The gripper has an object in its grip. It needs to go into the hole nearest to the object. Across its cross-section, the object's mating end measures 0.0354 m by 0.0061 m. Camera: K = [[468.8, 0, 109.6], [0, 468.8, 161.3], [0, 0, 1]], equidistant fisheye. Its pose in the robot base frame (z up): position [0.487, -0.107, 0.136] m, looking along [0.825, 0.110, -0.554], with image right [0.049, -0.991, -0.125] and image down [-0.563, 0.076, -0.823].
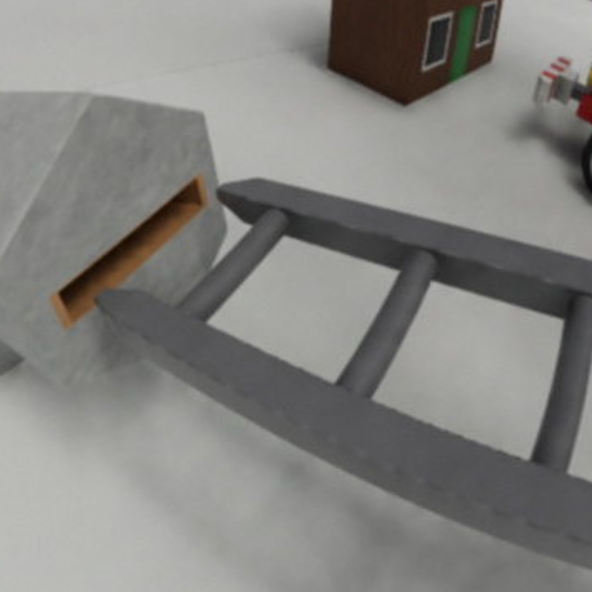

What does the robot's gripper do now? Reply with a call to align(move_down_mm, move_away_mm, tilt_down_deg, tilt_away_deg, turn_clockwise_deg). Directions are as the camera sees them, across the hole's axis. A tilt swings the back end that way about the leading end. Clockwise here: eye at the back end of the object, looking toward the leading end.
align(2.1, 2.9, -3, 1, 3)

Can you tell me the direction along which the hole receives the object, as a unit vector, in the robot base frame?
[0.64, 0.74, -0.22]
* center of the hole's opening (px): (140, 245)
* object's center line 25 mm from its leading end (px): (301, 292)
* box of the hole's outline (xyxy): [57, 177, 203, 323]
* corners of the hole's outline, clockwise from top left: (57, 292), (196, 177), (203, 207), (72, 323)
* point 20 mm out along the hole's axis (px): (235, 276)
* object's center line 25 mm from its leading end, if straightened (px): (306, 282)
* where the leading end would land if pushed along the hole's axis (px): (133, 230)
